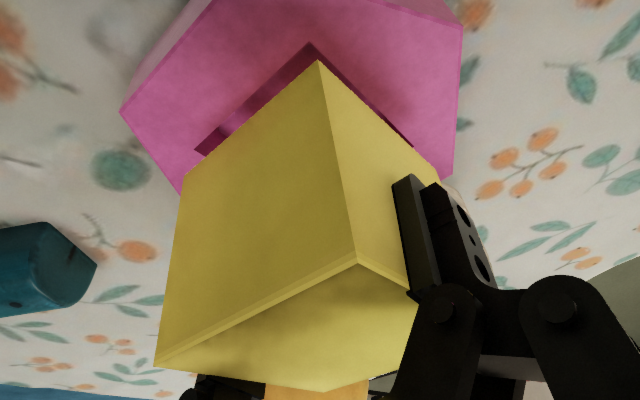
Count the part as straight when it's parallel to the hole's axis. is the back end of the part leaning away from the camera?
yes
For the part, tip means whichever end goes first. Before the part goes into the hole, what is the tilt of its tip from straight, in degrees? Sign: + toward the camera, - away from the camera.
+3°
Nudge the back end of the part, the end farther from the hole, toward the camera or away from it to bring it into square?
Toward the camera
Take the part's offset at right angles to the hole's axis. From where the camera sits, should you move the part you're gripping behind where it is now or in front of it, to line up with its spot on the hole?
Behind
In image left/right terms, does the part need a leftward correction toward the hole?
Yes
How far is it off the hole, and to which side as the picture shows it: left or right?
1.6 mm to the right
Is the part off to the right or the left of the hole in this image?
The right
